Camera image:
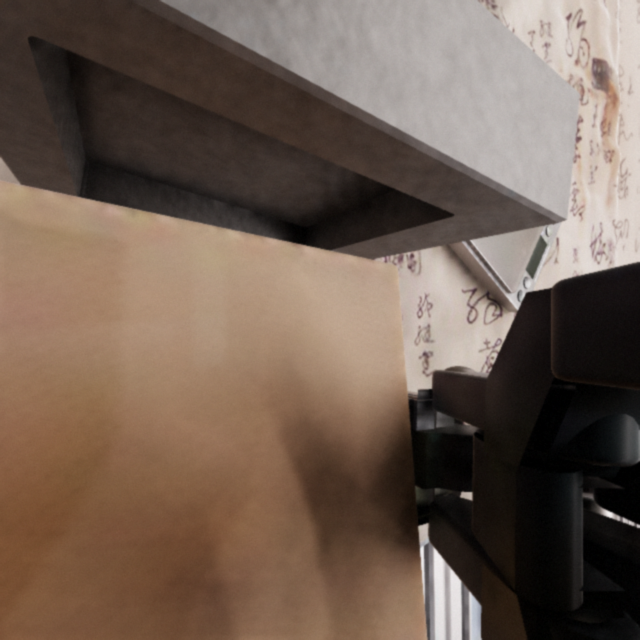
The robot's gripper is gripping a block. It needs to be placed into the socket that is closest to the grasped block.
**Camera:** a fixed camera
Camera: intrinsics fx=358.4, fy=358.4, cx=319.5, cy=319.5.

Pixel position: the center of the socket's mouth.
(240, 207)
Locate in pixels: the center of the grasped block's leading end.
(184, 286)
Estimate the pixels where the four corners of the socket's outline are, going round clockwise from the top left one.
(25, 32), (457, 215), (302, 258), (79, 201)
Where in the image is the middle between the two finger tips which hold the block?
(163, 418)
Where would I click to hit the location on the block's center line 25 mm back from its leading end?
(179, 416)
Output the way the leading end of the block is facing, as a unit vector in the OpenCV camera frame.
[-0.03, -0.98, 0.20]
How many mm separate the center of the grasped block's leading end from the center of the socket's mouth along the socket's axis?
18.4 mm
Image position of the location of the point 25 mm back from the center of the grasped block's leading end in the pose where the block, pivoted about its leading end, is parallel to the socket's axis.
(165, 412)
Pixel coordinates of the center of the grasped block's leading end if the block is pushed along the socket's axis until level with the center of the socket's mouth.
(198, 196)
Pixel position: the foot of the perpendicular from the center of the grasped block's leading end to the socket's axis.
(227, 293)
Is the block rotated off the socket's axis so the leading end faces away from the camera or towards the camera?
away
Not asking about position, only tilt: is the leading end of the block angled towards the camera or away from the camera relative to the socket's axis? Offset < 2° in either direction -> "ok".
away
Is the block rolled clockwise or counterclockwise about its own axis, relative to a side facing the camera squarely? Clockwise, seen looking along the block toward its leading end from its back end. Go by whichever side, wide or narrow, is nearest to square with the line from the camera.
clockwise
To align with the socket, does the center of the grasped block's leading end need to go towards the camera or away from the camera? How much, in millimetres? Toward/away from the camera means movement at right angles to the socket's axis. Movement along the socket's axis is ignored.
away, 0.4 mm
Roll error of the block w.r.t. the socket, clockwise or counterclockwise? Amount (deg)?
clockwise, 1°
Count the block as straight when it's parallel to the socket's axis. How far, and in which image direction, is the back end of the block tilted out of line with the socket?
6° to the right
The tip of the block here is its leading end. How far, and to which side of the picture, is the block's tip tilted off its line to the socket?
6° to the left
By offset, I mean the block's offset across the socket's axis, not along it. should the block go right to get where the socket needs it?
yes
